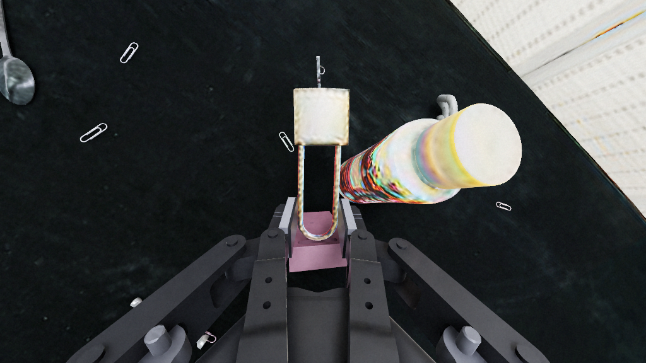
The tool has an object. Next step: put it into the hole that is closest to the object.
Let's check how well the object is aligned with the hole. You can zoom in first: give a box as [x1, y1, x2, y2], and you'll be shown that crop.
[180, 100, 400, 320]
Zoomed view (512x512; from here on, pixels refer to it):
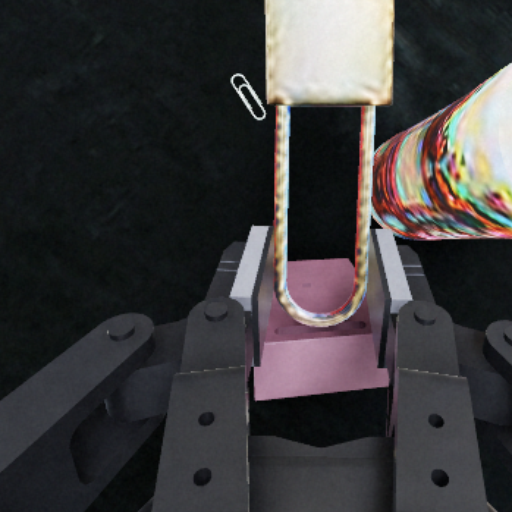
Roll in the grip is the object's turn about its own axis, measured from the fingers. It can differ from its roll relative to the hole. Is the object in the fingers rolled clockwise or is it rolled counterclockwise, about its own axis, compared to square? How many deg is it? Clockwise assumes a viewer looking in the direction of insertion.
2° clockwise
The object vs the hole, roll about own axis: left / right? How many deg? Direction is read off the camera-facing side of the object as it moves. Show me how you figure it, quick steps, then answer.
Across its leading end, its midline runs from (300, 326) to (339, 326)
Matched to the hole, that would run from (300, 327) to (339, 324)
So it's rolled about 10° left
So: 10° left
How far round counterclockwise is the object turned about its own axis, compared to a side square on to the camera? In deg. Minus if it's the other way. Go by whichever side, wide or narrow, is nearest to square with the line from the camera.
-1
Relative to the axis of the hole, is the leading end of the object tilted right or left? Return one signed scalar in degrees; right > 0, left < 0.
0
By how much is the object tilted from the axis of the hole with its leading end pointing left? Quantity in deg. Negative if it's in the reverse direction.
0
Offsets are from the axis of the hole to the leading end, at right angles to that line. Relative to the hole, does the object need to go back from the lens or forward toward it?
Back from the lens, 5.4 mm.
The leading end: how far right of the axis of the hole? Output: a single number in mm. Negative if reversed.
-0.3
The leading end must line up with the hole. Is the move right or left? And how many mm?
0.3 mm right
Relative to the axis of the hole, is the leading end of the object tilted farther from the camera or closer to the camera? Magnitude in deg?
2° closer
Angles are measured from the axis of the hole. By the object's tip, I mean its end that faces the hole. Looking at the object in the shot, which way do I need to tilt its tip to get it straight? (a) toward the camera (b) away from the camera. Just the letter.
b
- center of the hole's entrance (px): (321, 327)
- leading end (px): (320, 326)
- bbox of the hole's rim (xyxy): [273, 320, 368, 335]
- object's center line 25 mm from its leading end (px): (320, 251)
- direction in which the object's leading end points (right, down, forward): [0.00, 0.99, 0.14]
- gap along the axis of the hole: 3.5 mm
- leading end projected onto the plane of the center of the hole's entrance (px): (320, 336)
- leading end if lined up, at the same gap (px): (321, 318)
